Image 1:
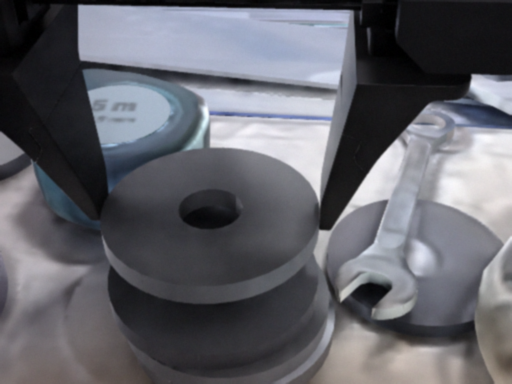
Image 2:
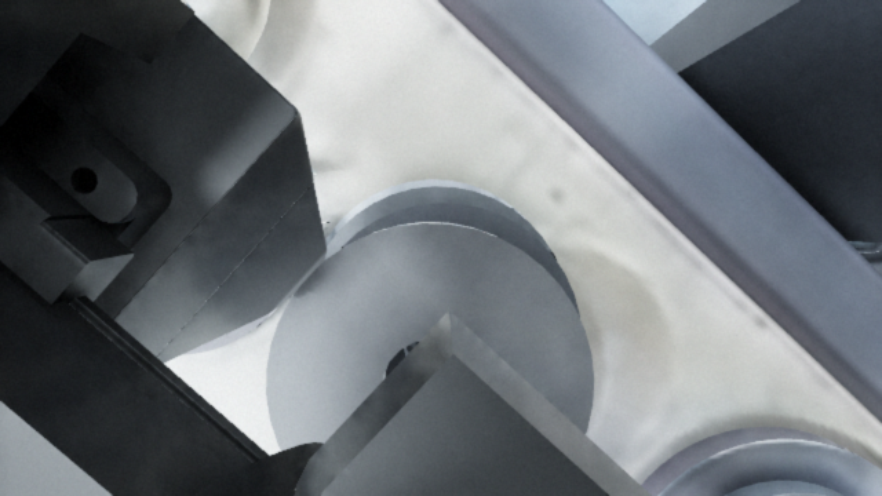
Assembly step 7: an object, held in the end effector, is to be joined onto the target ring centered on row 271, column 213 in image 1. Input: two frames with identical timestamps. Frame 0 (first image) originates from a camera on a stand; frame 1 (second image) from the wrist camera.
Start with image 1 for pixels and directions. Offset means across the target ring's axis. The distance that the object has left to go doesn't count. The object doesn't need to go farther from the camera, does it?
No, it doesn't.

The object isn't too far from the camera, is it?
Yes, it is.
